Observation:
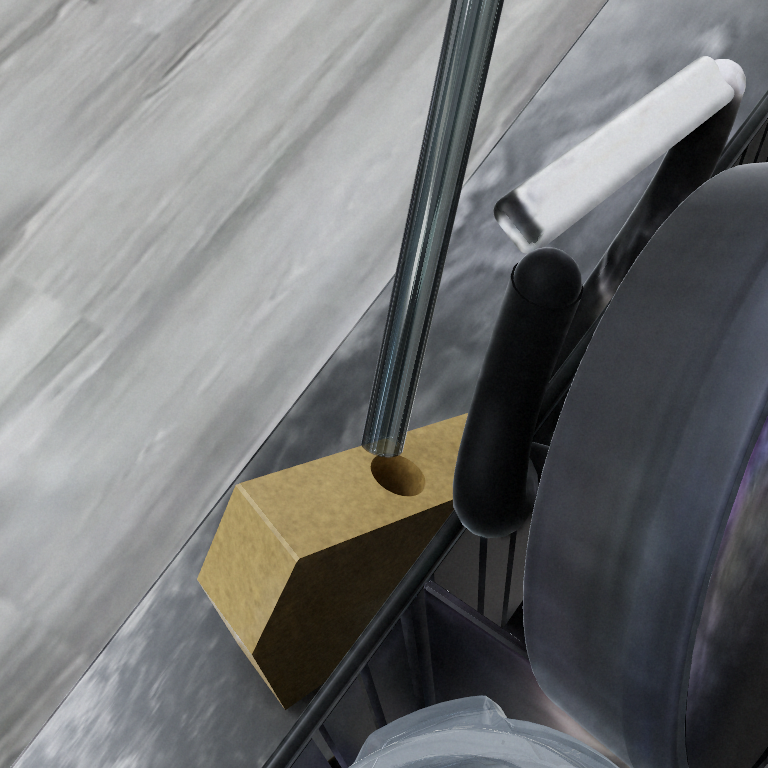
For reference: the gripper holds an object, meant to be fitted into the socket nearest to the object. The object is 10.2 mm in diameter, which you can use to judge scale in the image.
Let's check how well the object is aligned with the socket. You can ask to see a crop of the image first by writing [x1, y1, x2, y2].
[210, 310, 420, 520]
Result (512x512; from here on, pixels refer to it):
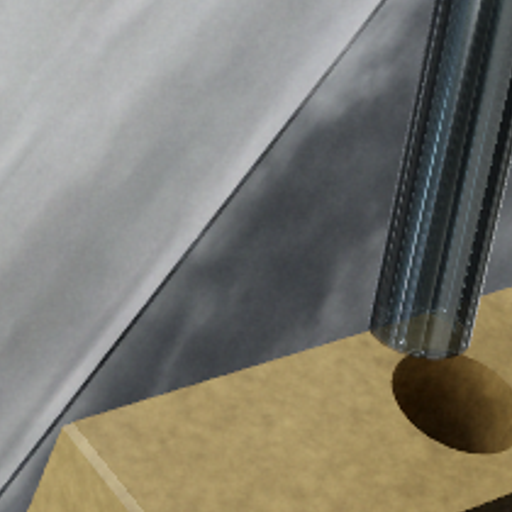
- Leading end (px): (419, 331)
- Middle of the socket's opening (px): (458, 401)
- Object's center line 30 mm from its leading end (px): (478, 55)
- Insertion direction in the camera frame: [-0.36, 0.74, 0.57]
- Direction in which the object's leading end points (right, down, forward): [-0.18, 0.88, 0.45]
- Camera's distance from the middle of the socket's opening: 25.7 cm
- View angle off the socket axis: 51 degrees
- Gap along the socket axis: 2.6 mm
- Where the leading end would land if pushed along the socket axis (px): (409, 350)
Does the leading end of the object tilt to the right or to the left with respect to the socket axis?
Right
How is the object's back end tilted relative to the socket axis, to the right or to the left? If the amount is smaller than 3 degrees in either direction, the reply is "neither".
Left
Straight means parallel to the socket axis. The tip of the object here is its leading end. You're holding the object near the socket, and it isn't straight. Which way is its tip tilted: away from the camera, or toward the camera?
toward
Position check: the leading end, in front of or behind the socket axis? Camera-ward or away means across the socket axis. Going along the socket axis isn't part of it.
Behind
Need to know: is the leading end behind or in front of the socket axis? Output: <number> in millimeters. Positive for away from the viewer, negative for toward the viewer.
3.4
